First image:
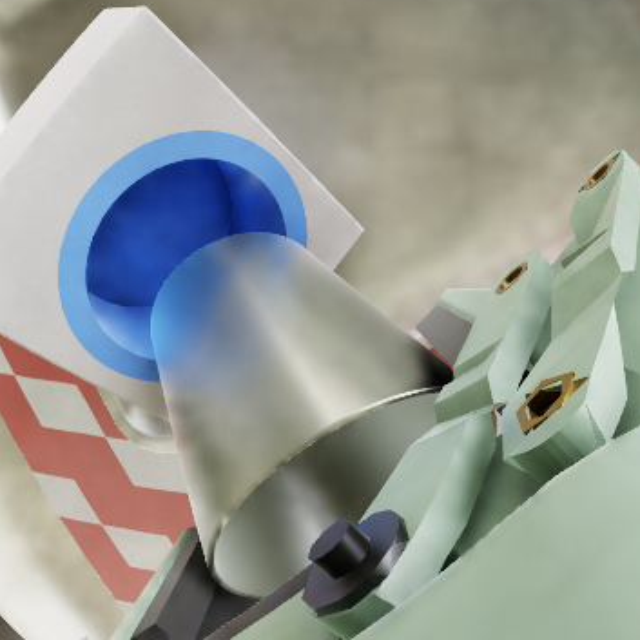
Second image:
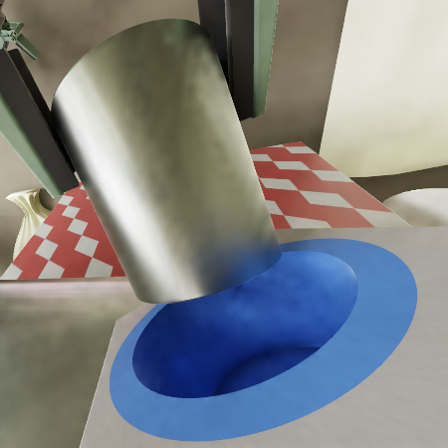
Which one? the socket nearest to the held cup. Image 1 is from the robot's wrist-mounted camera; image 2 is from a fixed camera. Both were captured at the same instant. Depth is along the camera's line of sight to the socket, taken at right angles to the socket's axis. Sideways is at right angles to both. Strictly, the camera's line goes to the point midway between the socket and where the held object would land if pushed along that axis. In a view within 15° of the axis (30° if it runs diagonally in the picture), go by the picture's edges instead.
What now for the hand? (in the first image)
Swing the held cup's rear end 9.9° toward the top of the picture, pivoting on its leading end. Move the held cup 19.2 mm to the near side. Then slide it straight in.
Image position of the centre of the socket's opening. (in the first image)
[193, 266]
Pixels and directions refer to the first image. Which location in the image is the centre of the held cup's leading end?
[239, 313]
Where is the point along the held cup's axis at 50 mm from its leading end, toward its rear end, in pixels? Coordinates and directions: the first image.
[314, 431]
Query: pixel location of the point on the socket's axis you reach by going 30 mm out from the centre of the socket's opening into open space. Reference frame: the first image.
[242, 312]
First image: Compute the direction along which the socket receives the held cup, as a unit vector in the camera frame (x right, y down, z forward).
[-0.49, -0.29, 0.82]
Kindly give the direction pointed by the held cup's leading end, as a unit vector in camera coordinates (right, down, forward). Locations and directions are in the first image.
[-0.37, -0.41, 0.83]
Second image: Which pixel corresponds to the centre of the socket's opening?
[222, 305]
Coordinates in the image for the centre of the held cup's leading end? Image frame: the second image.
[202, 270]
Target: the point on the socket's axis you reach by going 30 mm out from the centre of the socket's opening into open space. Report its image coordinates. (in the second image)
[169, 218]
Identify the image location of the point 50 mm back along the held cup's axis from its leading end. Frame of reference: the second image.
[154, 152]
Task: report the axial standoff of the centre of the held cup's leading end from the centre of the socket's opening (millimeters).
6.4 mm
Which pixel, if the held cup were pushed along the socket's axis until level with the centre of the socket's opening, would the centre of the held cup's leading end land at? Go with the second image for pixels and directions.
[211, 285]
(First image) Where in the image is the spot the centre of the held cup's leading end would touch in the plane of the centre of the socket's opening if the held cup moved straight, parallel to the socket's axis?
[230, 303]
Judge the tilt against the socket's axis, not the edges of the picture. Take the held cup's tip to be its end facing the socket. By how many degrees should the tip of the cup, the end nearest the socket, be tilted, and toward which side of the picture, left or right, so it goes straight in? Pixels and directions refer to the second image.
9.9° to the right
